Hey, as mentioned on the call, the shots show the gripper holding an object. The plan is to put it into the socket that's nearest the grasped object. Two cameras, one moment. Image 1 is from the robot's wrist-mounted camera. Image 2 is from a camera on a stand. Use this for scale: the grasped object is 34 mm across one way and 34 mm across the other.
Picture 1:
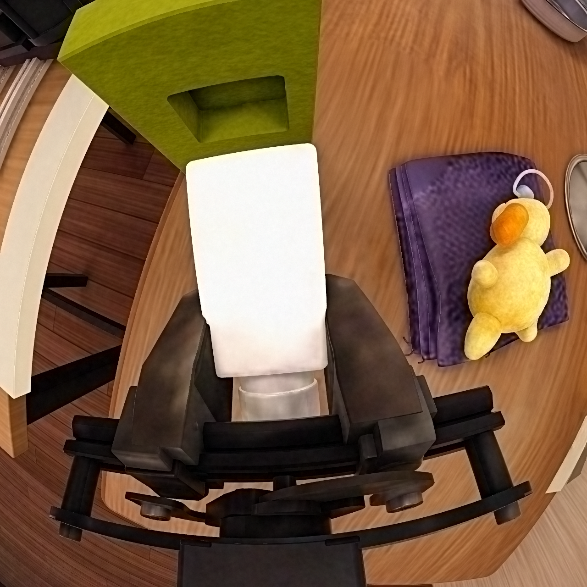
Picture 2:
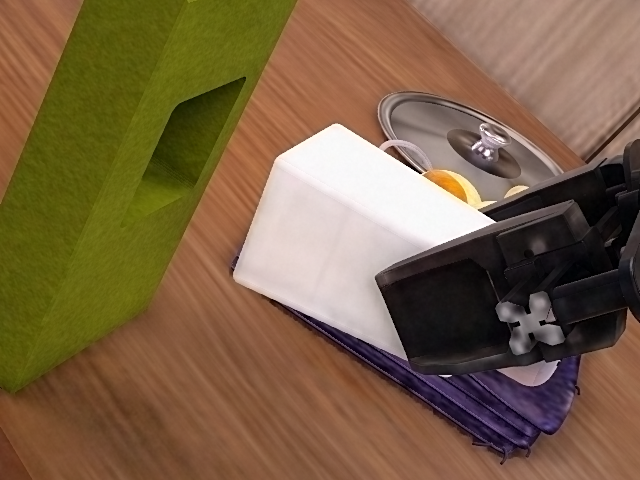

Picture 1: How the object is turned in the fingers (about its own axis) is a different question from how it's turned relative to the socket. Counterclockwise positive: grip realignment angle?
-2°
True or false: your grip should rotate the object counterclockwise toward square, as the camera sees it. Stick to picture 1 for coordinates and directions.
False
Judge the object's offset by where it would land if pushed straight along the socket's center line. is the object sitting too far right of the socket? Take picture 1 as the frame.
yes
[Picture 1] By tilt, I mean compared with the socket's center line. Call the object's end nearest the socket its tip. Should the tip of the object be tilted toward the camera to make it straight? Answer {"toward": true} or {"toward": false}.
{"toward": true}
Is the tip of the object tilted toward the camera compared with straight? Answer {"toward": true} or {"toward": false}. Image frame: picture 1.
{"toward": false}
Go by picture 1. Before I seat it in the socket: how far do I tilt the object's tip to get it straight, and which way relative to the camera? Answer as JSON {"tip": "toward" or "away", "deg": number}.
{"tip": "toward", "deg": 6}
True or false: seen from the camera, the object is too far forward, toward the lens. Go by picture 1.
True
